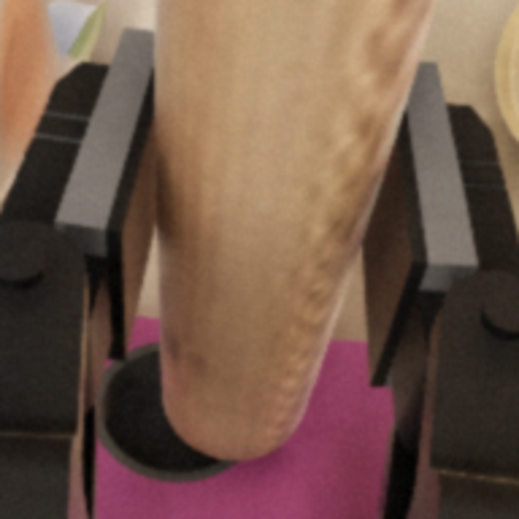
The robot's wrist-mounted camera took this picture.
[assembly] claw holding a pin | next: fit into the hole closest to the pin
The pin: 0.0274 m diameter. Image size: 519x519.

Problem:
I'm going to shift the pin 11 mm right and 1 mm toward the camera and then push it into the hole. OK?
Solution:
Not yet. That move goes the wrong way. Swing the pin's back end 10 degrees away from the camera, pivoting on its leading end. Shift the pin 11 mm left and 1 mm toward the camera. Then push it straight in.
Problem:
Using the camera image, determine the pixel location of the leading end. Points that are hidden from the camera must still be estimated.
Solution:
(233, 396)
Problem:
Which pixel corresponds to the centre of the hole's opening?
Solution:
(176, 408)
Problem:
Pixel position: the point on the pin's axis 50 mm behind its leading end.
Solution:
(253, 267)
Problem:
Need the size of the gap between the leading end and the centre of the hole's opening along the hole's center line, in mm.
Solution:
5 mm
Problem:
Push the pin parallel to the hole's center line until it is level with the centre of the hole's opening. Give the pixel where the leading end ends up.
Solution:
(232, 409)
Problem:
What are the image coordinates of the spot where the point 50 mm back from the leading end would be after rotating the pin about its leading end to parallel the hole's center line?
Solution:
(259, 222)
